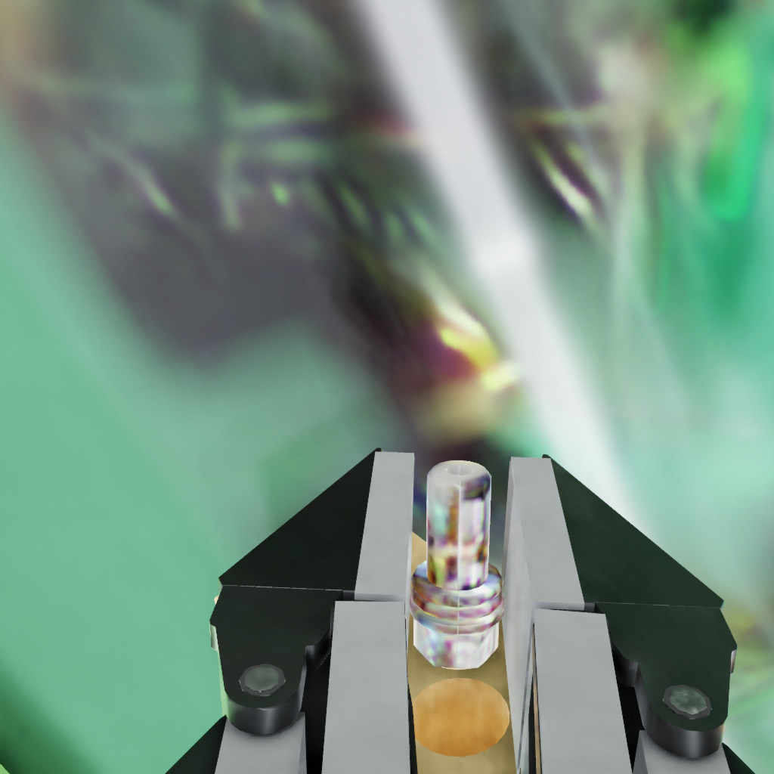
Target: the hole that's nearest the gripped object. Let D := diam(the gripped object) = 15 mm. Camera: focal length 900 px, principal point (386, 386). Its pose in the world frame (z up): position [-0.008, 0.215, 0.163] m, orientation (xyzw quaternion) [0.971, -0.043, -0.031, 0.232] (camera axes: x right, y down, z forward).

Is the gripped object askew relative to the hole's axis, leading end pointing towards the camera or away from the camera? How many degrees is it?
Towards, 10 degrees
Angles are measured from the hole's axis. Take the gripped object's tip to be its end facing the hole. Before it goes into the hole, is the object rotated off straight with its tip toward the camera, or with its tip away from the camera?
It's rotated with its tip toward the camera.
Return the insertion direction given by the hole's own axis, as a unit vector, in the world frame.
[0.00, -1.00, 0.00]
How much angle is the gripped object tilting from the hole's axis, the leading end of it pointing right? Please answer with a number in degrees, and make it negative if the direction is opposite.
-5
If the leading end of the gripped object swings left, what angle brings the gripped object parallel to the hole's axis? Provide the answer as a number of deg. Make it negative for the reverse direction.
-5
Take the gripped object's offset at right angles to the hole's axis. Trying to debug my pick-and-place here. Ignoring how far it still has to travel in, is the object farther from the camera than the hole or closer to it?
Farther
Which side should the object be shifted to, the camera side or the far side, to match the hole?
The camera side, 4.6 mm.
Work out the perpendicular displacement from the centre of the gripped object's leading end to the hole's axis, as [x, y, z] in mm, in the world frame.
[-0.2, 0.0, 4.7]
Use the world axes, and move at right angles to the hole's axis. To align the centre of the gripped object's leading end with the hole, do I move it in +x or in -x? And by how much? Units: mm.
-x, 0.2 mm
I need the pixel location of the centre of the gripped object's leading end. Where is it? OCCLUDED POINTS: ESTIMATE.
(455, 649)
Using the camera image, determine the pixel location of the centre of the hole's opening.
(458, 715)
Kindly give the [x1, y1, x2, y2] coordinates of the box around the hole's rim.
[408, 677, 509, 756]
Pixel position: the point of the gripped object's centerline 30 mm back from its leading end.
(459, 476)
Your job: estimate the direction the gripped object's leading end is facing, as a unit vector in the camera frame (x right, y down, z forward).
[0.00, 0.96, 0.29]
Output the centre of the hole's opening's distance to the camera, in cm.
15.4 cm
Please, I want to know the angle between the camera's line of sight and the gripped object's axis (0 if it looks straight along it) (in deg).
57 degrees
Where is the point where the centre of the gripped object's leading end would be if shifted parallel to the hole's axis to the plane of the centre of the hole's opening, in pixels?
(459, 693)
